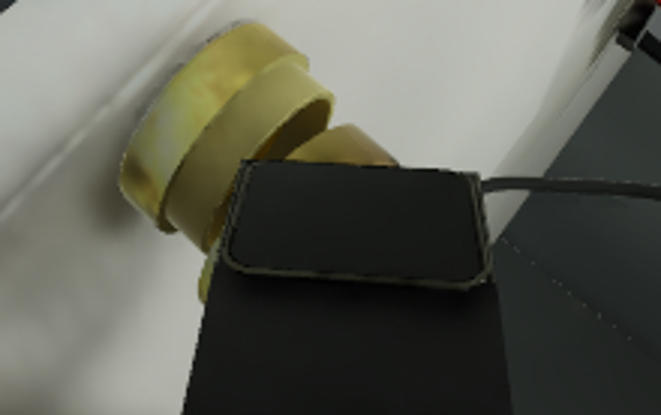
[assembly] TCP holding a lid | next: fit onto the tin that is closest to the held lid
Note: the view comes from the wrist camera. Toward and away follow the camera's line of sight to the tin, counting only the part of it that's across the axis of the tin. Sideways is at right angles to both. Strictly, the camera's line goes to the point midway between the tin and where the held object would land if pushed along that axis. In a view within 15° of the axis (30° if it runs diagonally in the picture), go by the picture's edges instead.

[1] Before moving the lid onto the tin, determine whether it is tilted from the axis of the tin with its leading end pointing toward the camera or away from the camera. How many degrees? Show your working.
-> If it were straight, the lid would be seen about 78° from end-on
It's seen about 71° from end-on
Its rear end leans 78 - 71 = 7° toward the camera, so its leading end points away from the camera
Answer: away, 7 degrees

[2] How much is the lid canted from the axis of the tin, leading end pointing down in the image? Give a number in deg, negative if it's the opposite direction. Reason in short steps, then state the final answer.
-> Leading end at (286, 216)
10 mm back along its center line: (340, 271)
If it were straight, that would be at (345, 268)
The difference has a component of 5.0 px down in the image
At about 8.21 px/mm, that's 5.0 / 8.21 = 0.6 mm
Its rear end leans asin(0.6 / 10) = 3° that way, so its leading end points up in the image
Answer: -3
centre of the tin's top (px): (272, 173)
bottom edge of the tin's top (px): (206, 256)
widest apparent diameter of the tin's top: 206 px
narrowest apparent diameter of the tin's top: 50 px
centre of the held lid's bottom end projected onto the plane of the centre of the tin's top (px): (258, 191)
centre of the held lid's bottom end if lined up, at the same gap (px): (300, 198)
